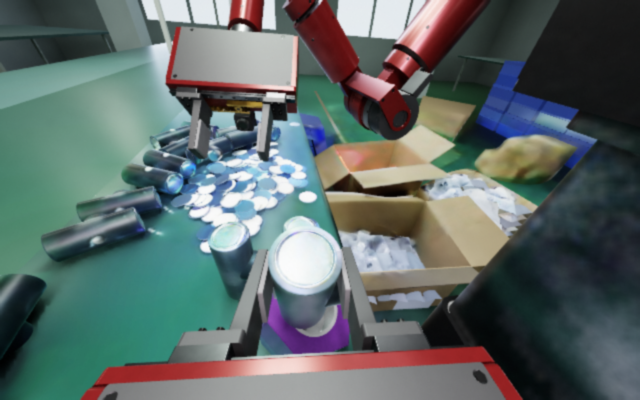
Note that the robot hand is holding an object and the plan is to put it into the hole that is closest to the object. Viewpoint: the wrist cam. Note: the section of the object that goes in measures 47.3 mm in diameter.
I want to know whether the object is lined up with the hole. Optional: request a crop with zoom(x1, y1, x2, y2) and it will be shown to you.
zoom(250, 230, 410, 390)
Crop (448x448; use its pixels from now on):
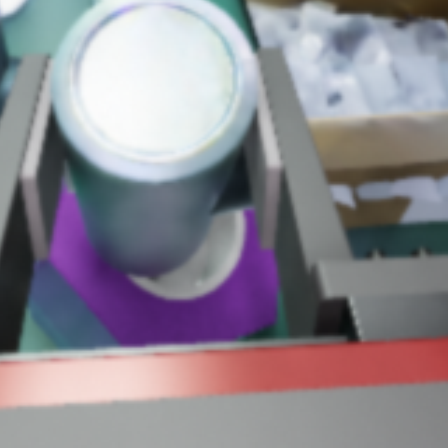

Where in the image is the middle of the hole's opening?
(176, 214)

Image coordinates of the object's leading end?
(148, 204)

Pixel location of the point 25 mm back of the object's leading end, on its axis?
(149, 183)

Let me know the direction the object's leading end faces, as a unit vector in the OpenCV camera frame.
[-0.08, 0.63, 0.77]

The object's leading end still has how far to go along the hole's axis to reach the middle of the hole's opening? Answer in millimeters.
Unclear from this far: roughly 0 to 23 mm. A closer look would help.

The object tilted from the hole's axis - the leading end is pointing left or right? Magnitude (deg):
right, 14 degrees

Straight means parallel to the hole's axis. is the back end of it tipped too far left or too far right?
left

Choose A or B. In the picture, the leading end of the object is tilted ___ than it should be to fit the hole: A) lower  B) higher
B

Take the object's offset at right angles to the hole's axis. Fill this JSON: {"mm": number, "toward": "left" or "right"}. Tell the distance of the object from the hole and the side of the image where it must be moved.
{"mm": 14.3, "toward": "right"}

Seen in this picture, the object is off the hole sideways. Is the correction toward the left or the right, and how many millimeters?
Toward the right, 14.3 mm
